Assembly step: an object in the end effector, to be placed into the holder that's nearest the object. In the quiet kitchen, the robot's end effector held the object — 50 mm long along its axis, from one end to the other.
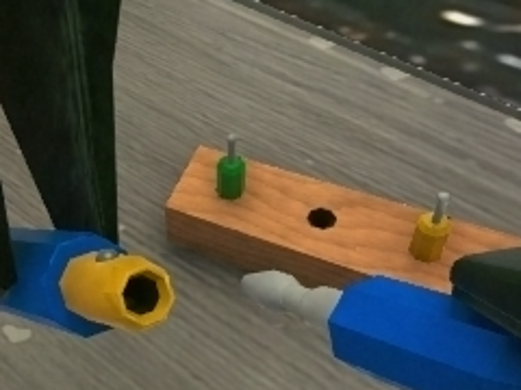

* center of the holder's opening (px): [145, 295]
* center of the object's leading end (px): [246, 281]
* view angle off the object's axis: 41 deg
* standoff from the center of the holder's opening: 33.2 mm
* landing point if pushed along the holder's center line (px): [100, 258]

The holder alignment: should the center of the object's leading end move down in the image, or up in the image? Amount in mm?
4.4 mm down

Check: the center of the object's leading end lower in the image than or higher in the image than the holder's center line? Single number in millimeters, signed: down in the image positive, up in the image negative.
-4.4

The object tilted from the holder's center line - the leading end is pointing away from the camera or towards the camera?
towards

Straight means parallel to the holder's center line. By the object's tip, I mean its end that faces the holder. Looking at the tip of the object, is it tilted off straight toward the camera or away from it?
Toward

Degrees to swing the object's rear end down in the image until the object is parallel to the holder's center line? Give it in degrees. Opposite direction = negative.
-8

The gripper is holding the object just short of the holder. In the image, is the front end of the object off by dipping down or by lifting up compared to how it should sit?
up

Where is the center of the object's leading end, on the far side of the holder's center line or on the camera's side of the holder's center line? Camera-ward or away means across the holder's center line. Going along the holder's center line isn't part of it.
camera's side

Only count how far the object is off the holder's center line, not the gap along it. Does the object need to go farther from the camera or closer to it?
Farther from the camera, by 8.3 mm.
